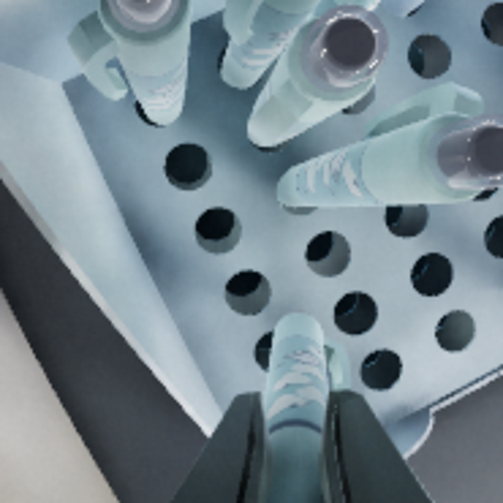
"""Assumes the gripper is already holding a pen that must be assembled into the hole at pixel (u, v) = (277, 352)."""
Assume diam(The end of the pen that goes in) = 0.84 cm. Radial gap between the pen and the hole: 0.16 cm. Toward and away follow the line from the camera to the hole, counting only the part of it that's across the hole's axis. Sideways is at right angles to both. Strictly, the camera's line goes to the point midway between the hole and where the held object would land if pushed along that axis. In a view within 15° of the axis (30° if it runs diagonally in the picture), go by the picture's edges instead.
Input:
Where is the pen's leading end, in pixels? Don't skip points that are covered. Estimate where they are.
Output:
x=298, y=324
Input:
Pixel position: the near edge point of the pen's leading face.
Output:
x=291, y=309
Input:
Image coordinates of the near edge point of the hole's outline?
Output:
x=267, y=332
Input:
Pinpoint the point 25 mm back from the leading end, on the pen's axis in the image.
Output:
x=297, y=348
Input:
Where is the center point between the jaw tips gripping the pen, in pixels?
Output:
x=292, y=433
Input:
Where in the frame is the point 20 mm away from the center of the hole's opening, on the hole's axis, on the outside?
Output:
x=287, y=378
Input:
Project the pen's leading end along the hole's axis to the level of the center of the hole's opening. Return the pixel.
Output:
x=297, y=323
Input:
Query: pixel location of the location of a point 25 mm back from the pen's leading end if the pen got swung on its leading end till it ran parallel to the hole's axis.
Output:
x=314, y=354
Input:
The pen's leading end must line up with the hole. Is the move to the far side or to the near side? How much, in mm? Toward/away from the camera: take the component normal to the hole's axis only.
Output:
5 mm to the far side
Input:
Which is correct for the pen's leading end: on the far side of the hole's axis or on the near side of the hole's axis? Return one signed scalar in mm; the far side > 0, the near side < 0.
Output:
-5
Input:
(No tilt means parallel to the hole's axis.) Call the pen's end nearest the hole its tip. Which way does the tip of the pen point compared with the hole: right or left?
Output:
Right
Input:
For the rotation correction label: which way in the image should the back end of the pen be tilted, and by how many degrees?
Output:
Right, 6°
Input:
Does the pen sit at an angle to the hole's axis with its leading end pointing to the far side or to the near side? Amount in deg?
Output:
6° to the far side
